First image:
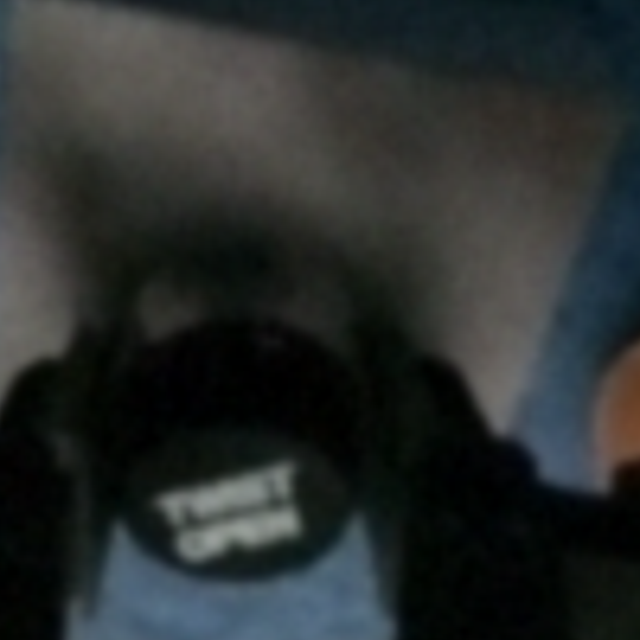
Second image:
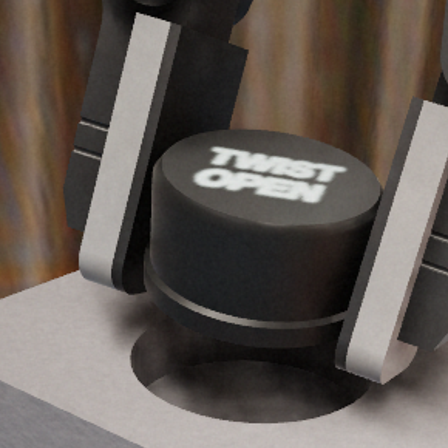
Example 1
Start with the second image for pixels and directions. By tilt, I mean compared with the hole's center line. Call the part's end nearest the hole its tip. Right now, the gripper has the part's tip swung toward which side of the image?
Left
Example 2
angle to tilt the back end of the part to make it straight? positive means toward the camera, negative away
-7°
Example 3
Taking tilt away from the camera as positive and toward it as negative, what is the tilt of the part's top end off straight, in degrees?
-7°
